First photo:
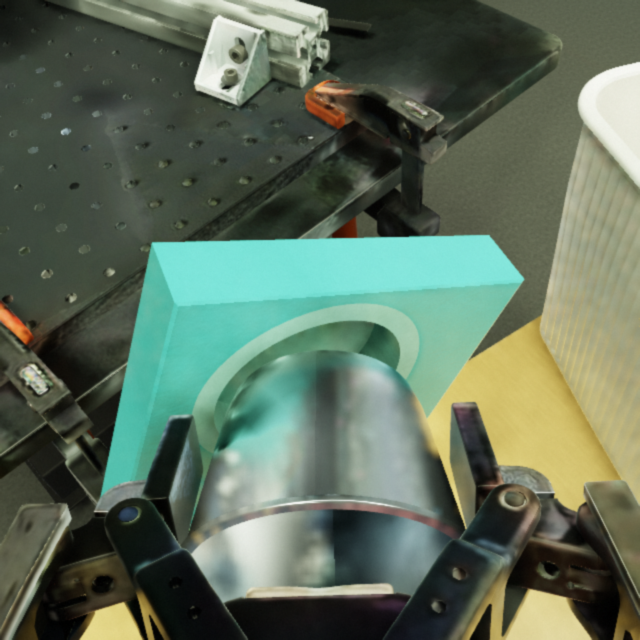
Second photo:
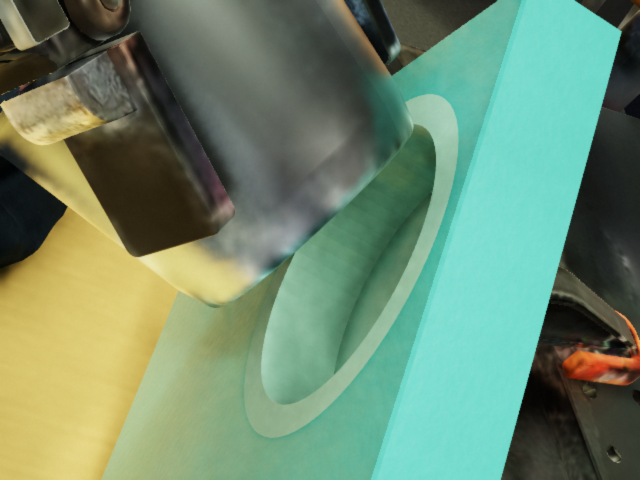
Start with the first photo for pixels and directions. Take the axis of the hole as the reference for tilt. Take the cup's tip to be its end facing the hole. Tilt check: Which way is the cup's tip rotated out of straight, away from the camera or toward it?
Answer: The tip is rotated 11° away from the camera.
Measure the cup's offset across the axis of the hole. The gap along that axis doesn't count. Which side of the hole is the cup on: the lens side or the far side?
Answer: the lens side
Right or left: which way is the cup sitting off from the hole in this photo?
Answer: right
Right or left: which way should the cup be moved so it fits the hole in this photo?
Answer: left
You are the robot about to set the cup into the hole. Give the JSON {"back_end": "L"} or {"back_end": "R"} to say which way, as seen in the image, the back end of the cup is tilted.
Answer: {"back_end": "L"}
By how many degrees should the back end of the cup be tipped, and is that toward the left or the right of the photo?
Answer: 20°, toward the right.
